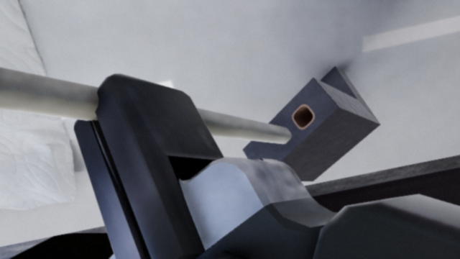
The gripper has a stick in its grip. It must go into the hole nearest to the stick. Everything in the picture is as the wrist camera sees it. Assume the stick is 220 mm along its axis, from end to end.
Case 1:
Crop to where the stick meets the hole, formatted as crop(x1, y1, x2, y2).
crop(230, 80, 330, 180)
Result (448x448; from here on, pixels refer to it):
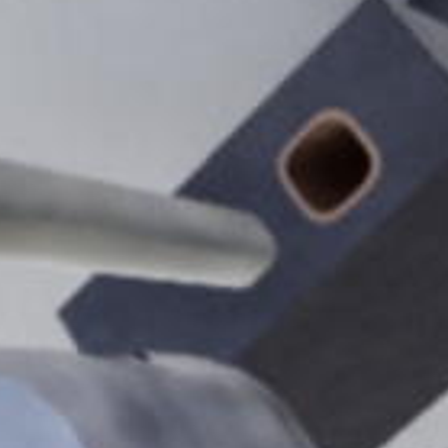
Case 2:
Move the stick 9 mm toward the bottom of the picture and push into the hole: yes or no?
No. That move goes the wrong way. Tilt the stick's back end 6° to the far side, pivoting on its leading end. Shift the stick 9 mm toward the top of the picture. Then guide it straight in.
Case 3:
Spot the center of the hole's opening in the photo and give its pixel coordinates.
(327, 165)
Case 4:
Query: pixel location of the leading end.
(245, 250)
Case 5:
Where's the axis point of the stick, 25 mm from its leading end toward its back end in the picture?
(92, 224)
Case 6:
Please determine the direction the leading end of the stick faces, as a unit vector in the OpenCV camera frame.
[0.57, 0.09, 0.81]
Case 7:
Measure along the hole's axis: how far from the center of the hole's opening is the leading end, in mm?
10 mm
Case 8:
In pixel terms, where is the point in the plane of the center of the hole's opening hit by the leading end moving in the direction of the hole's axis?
(301, 262)
